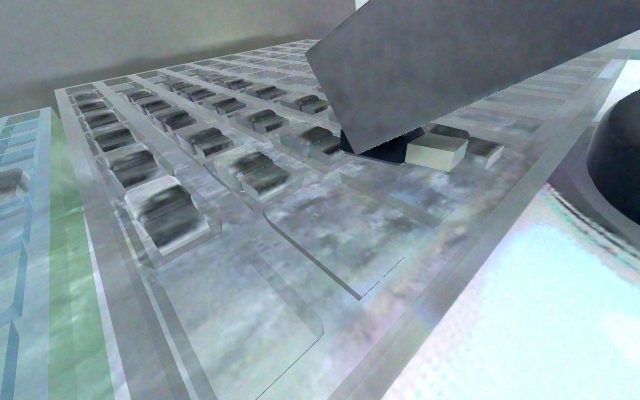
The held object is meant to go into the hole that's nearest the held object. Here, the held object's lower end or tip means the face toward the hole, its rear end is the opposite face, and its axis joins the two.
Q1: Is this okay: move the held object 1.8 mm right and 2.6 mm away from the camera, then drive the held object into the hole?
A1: No. Swing the held object's rear end 10° toward the camera, pivoting on its lower end. Twist it 9° clockwise, as seen from its rear end. Then make that move, and slide it straight in.
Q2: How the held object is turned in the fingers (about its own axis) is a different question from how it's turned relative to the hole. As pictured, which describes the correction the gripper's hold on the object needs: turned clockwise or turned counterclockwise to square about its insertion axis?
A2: It needs to be turned counterclockwise.
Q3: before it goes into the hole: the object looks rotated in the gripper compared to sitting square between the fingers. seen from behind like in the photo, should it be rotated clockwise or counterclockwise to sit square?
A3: counterclockwise
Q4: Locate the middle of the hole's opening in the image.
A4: [401, 175]
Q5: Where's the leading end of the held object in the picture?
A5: [397, 156]
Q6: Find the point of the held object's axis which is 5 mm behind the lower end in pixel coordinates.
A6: [399, 138]
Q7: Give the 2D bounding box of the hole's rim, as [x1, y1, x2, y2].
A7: [334, 146, 480, 220]
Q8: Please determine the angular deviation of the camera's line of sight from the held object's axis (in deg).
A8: 72°
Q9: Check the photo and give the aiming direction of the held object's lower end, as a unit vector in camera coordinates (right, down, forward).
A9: [0.00, 0.88, 0.48]
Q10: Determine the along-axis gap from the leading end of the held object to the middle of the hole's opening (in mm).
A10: 7.3 mm
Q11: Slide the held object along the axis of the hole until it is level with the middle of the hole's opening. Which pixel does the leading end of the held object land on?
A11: [394, 180]
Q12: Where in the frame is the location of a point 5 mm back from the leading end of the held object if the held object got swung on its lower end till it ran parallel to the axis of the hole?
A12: [398, 139]
